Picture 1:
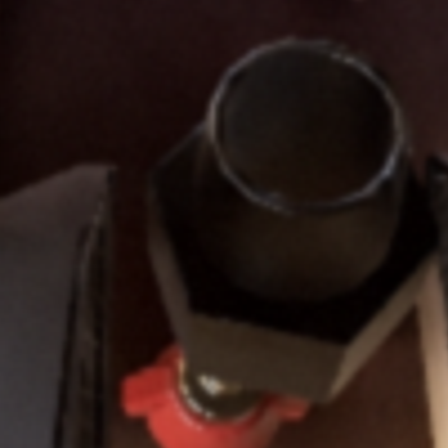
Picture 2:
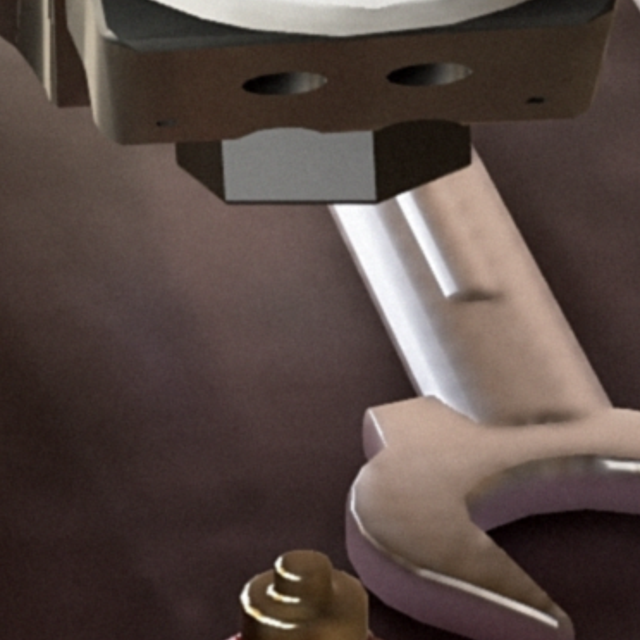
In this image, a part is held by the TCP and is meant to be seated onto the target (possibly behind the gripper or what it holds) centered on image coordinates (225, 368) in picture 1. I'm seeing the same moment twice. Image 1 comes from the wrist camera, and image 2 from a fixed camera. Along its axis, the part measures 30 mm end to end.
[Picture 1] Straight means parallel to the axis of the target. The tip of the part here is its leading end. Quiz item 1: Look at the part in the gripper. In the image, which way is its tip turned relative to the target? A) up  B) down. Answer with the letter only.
B
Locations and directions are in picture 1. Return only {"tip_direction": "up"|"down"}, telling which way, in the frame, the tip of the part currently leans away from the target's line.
{"tip_direction": "down"}
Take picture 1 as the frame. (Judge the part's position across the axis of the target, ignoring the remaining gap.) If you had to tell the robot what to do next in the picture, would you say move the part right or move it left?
I'd say move it left.
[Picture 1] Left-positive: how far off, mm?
-2 mm
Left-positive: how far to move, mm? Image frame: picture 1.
2 mm
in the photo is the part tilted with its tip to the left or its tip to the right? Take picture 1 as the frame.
right
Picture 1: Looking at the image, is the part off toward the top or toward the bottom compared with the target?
It's off toward the top of the image.
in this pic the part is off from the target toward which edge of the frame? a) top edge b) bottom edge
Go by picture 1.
a
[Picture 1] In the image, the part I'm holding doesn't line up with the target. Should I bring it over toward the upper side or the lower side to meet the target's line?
lower
